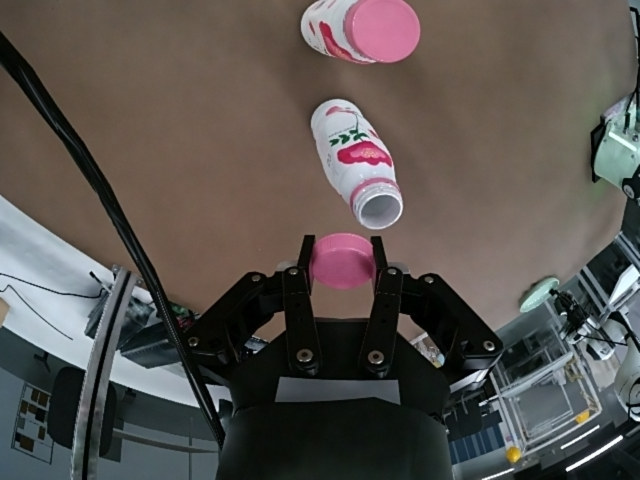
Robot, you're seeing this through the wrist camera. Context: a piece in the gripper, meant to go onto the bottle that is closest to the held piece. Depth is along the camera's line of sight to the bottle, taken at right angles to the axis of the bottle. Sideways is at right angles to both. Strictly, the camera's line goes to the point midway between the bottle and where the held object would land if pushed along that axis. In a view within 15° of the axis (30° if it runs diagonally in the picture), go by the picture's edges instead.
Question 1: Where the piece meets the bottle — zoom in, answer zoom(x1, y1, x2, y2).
zoom(240, 80, 480, 320)
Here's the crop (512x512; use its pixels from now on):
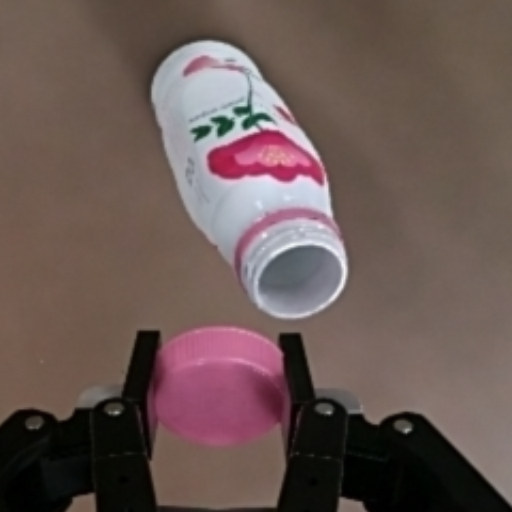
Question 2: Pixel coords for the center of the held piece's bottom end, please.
(220, 376)
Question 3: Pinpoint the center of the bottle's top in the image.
(300, 281)
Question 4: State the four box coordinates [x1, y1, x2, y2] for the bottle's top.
[252, 239, 347, 319]
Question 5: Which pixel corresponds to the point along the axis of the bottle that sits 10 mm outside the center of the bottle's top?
(309, 299)
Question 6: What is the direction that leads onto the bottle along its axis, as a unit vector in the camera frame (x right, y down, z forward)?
[-0.12, -0.68, 0.72]
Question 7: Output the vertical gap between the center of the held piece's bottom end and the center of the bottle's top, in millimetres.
36
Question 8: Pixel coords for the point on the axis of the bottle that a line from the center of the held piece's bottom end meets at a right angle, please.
(333, 353)
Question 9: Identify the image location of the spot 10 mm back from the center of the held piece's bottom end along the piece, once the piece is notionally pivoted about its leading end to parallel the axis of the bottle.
(226, 401)
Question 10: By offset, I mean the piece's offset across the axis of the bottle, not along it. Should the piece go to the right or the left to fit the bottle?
It should go to the right.
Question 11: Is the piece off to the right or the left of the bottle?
It's off to the left.
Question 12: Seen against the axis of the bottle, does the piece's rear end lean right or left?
left
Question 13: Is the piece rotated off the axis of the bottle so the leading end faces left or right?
right
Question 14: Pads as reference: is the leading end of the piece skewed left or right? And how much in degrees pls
0 degrees
